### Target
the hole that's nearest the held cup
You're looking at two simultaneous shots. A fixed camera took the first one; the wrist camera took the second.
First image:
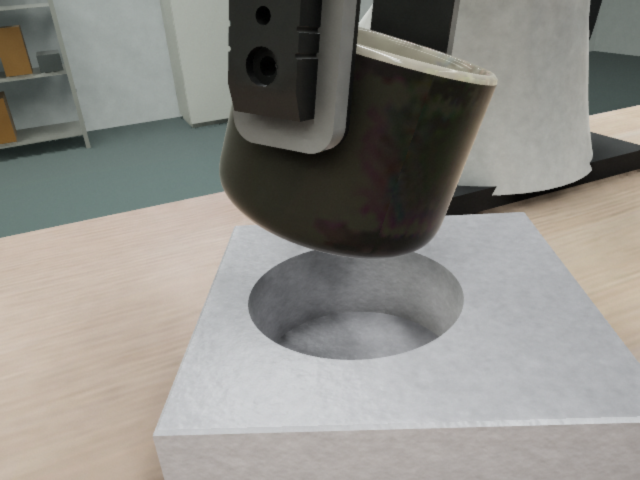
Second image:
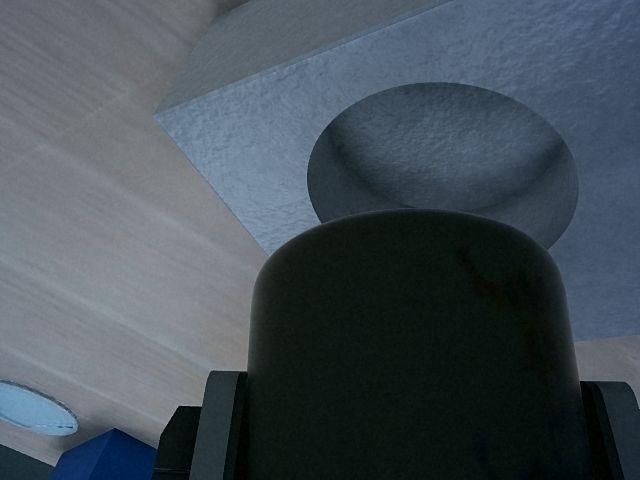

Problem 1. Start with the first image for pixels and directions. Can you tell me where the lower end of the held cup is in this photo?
[324, 213]
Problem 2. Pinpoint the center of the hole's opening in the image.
[354, 292]
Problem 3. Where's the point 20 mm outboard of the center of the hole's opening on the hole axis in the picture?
[351, 228]
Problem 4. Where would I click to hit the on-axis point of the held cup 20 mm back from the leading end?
[345, 140]
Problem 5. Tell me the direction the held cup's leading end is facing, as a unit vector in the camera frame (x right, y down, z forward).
[-0.26, 0.87, 0.42]
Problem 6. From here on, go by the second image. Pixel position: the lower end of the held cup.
[403, 267]
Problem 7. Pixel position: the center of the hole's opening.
[436, 197]
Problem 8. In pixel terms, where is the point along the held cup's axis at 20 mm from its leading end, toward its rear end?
[408, 369]
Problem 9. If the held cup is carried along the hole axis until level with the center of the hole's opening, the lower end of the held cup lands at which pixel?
[415, 178]
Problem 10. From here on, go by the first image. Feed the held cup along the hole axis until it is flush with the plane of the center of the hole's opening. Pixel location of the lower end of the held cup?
[330, 297]
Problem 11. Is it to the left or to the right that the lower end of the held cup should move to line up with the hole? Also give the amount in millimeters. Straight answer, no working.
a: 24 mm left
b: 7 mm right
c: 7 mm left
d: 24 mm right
b
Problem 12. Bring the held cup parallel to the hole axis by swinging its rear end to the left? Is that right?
Yes
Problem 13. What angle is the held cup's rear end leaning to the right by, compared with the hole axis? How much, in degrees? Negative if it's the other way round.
18.7
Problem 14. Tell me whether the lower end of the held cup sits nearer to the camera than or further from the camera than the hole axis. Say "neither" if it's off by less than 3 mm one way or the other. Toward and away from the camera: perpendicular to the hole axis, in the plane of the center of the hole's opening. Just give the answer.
neither
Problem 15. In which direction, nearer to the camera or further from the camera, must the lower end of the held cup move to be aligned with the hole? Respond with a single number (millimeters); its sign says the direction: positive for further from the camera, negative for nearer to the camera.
2
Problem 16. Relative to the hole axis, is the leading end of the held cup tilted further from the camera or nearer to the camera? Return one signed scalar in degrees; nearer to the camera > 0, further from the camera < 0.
0.8
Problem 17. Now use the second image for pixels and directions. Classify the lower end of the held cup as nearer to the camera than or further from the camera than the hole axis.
Nearer
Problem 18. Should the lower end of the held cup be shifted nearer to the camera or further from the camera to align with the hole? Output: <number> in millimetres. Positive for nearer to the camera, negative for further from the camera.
-5
